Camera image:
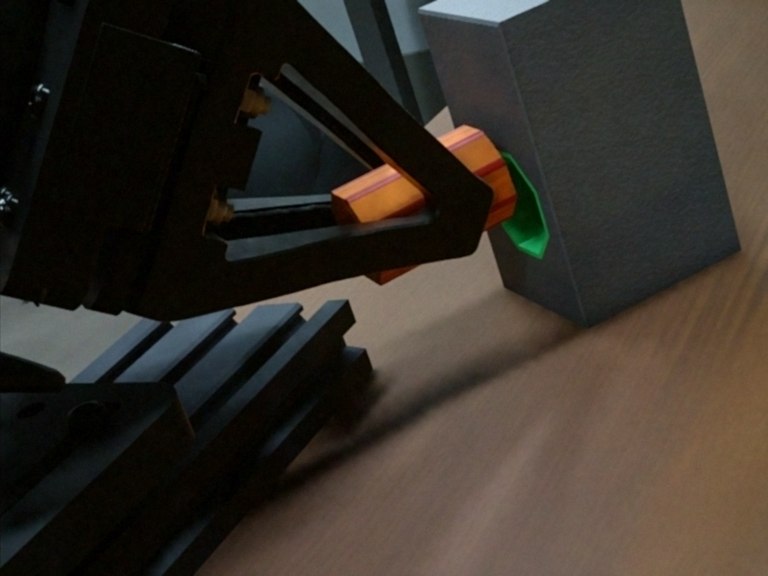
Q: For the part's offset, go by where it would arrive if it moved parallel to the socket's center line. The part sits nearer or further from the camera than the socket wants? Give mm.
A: Nearer, 6.7 mm.

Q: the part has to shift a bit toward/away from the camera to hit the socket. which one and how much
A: away, 6.7 mm

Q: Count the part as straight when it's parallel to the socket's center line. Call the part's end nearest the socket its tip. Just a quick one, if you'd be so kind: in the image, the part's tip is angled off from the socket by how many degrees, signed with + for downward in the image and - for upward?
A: -2°

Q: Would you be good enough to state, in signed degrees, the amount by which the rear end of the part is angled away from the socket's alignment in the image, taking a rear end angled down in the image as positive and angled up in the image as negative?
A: +2°

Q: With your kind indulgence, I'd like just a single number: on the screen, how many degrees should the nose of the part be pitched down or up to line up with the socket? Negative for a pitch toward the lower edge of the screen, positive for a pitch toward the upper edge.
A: -2°

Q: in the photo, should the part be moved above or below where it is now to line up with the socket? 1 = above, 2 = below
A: 2

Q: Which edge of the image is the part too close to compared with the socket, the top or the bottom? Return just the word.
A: top

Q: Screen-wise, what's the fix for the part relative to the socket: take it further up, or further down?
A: Take it further down on the screen.
